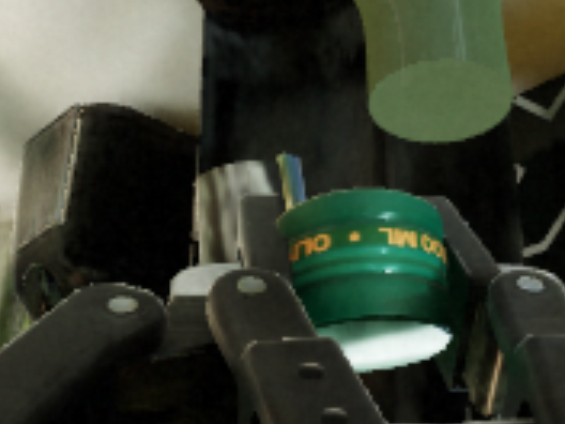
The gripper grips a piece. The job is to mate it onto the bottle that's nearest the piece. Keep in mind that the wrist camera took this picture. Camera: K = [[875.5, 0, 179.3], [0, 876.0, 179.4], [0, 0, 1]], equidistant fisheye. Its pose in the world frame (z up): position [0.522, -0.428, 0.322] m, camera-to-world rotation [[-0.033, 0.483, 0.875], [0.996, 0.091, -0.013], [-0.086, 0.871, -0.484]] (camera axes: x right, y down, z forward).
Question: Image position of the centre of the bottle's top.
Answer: [440, 103]
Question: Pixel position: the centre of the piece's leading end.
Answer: [356, 224]
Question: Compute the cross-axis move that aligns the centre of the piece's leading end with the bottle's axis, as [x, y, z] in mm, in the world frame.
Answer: [-19.7, 11.0, 0.0]
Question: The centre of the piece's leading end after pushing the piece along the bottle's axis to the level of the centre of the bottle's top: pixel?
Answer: [355, 155]
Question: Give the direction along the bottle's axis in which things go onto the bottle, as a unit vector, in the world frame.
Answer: [0.00, 0.00, -1.00]
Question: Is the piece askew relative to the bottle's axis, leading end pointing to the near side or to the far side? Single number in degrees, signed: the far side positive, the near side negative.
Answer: -2
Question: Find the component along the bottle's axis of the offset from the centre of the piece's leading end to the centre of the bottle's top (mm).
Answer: 15 mm
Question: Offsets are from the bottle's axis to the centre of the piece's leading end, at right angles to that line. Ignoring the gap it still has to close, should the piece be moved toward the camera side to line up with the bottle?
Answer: Yes
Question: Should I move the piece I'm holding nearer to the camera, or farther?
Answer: I should move it nearer.
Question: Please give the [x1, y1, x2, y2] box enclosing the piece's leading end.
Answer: [271, 184, 441, 258]
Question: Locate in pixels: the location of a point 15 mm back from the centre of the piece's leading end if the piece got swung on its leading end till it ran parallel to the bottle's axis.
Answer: [356, 302]
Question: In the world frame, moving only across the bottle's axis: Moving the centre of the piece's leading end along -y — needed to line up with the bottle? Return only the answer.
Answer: no
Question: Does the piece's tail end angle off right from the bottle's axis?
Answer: yes
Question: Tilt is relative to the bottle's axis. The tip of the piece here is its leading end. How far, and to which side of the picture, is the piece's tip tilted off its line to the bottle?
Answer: 4° to the left
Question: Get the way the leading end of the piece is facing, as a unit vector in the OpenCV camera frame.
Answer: [0.02, -0.88, 0.47]
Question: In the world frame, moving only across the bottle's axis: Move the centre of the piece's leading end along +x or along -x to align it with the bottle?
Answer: -x
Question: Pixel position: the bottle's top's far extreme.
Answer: [439, 142]
